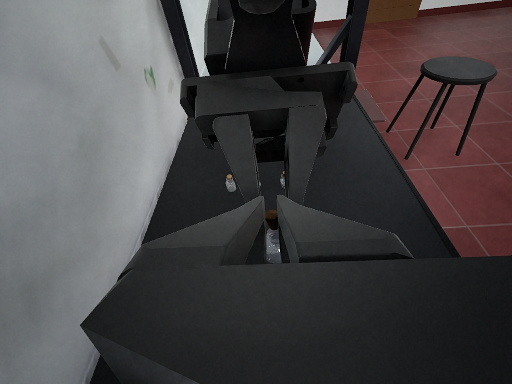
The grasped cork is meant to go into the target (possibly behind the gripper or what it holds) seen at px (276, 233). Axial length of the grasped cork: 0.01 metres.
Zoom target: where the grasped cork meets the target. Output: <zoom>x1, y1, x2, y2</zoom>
<zoom>240, 180, 340, 280</zoom>
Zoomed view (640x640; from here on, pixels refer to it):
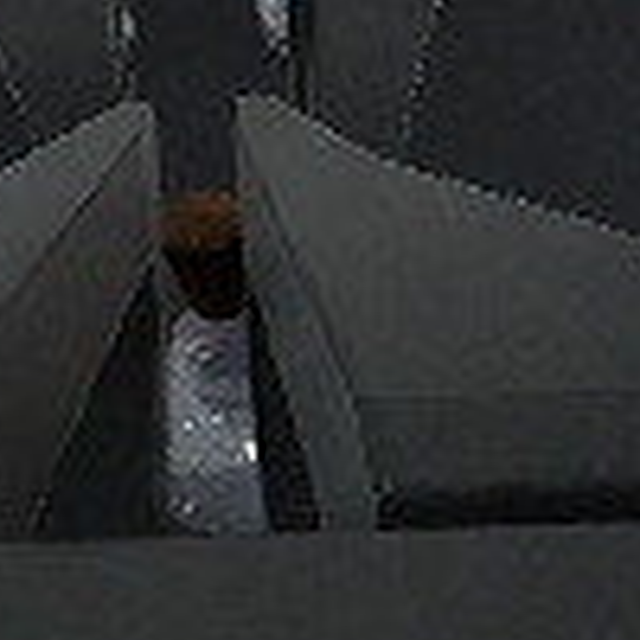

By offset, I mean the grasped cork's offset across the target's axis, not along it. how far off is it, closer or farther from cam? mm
farther, 3 mm

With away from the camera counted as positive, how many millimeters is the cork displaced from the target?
3 mm

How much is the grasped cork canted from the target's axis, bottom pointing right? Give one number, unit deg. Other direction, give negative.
11

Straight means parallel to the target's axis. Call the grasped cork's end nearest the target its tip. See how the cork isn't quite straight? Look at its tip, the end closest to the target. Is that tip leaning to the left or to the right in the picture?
Right

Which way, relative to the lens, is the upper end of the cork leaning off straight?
Away from the lens

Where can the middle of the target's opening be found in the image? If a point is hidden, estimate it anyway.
(233, 341)

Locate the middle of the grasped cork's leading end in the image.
(225, 303)

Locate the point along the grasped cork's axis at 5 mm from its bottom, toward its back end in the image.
(211, 261)

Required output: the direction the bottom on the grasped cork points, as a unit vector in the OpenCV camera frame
[0.28, 0.76, 0.58]

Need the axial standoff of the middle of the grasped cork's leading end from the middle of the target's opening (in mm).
1

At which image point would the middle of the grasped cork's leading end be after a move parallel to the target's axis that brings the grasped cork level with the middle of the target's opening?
(225, 310)
